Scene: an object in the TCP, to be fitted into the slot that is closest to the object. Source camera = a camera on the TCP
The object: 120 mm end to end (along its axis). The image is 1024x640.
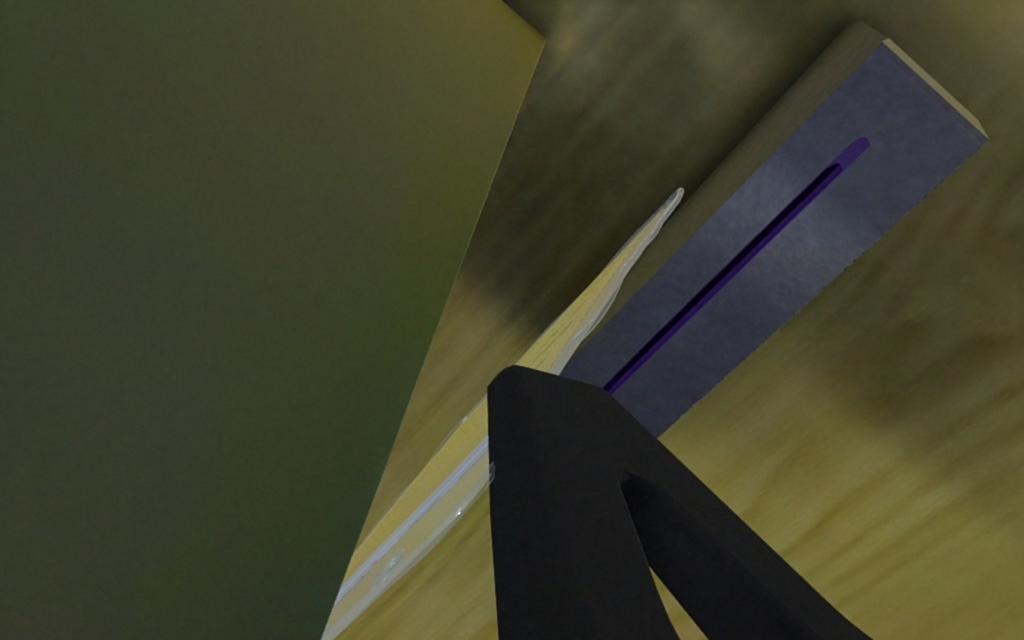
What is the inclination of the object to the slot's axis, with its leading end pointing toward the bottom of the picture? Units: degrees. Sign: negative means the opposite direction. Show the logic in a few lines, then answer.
Leading end at (563, 314)
50 mm back along its center line: (484, 416)
If it were straight, that would be at (463, 396)
The difference has a component of 18.2 px toward the bottom of the picture
At about 5.69 px/mm, that's 18.2 / 5.69 = 3.2 mm
Its rear end leans asin(3.2 / 50) = 4° that way, so its leading end points toward the top of the picture
Final answer: -4

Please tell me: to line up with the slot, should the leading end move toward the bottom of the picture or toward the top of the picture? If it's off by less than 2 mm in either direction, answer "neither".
Up

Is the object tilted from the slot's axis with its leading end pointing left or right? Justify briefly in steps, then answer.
Leading end at (563, 314)
50 mm back along its center line: (484, 416)
If it were straight, that would be at (463, 396)
The difference has a component of 20.1 px right
At about 5.65 px/mm, that's 20.1 / 5.65 = 3.6 mm
Its rear end leans asin(3.6 / 50) = 4° that way, so its leading end points left
Final answer: Left

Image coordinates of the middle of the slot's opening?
(697, 302)

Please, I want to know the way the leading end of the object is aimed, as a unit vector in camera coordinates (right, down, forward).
[0.31, -0.34, 0.89]

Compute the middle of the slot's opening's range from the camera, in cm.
19.9 cm

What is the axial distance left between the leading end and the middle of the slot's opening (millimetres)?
4.5

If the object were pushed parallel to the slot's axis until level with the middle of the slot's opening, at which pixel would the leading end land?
(570, 308)
